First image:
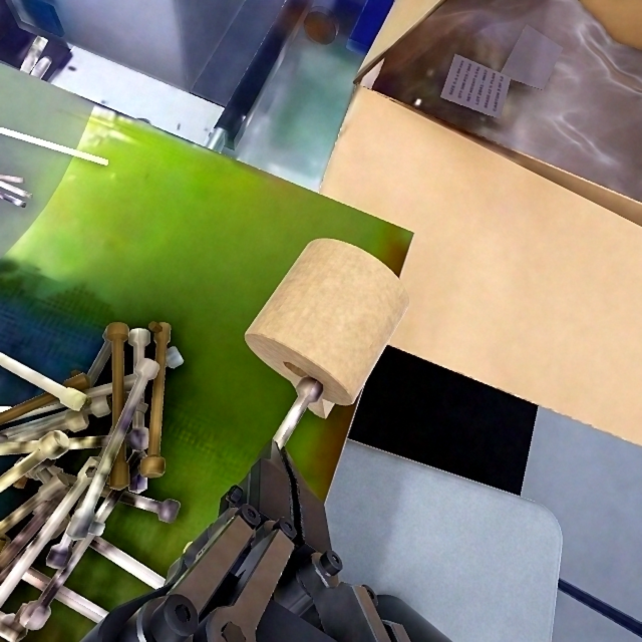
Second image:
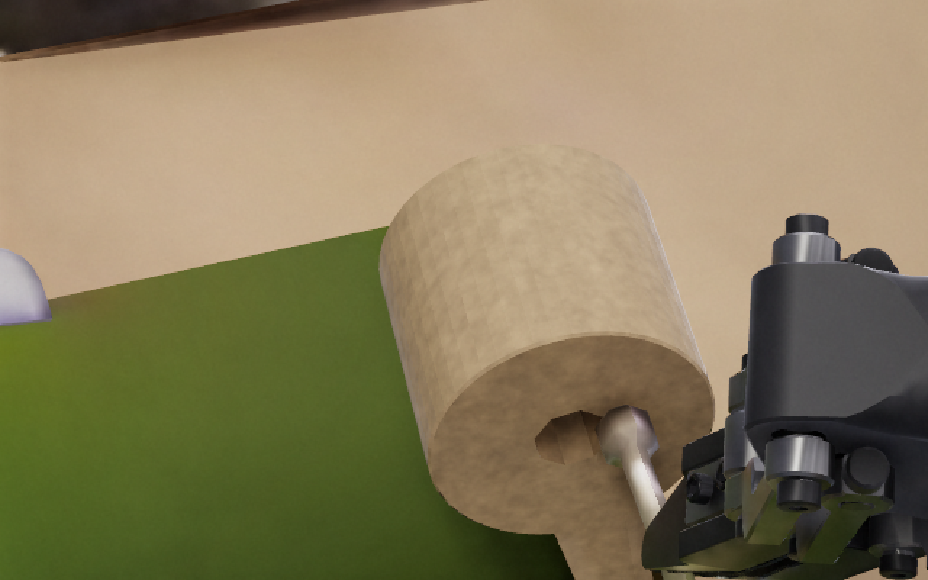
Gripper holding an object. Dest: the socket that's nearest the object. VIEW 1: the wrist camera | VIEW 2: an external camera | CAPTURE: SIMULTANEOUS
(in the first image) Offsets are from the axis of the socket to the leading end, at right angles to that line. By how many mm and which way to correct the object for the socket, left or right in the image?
9 mm left

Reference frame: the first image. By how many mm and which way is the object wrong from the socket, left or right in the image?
9 mm right

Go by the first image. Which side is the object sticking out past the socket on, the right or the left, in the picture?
right

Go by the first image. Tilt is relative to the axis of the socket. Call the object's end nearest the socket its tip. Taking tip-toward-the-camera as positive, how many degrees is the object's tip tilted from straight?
-4 degrees

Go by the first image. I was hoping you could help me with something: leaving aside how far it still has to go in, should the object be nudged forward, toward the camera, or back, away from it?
back
